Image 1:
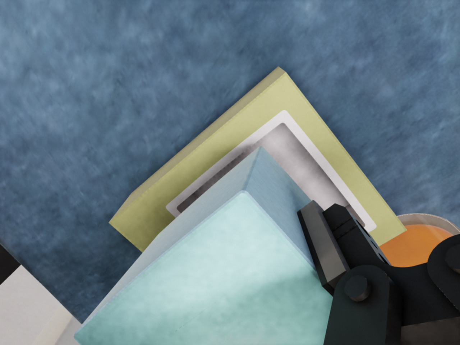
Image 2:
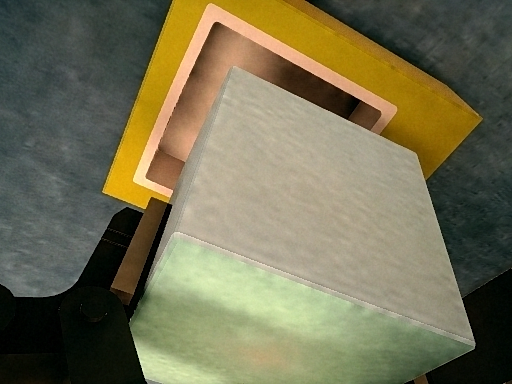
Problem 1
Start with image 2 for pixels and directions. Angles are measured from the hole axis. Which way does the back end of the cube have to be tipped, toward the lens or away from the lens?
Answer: Toward the lens

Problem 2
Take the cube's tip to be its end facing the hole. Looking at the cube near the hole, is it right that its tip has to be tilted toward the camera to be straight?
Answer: No

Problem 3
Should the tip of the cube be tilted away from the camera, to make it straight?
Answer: Yes

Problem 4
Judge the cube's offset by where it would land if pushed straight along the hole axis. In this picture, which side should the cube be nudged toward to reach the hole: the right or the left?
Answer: It should be nudged toward the left.

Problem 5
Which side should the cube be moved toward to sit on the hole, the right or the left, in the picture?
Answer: left

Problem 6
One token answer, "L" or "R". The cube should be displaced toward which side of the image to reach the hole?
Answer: L

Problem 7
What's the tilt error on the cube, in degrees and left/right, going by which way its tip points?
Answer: 5° right

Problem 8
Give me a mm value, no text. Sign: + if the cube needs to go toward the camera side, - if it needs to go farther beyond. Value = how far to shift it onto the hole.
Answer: 5.8

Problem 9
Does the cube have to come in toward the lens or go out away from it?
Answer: in

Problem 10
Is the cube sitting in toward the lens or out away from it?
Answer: out

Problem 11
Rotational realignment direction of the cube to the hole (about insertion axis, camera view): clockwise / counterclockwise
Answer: clockwise

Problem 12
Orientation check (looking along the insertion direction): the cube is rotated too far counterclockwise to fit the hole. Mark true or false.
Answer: True
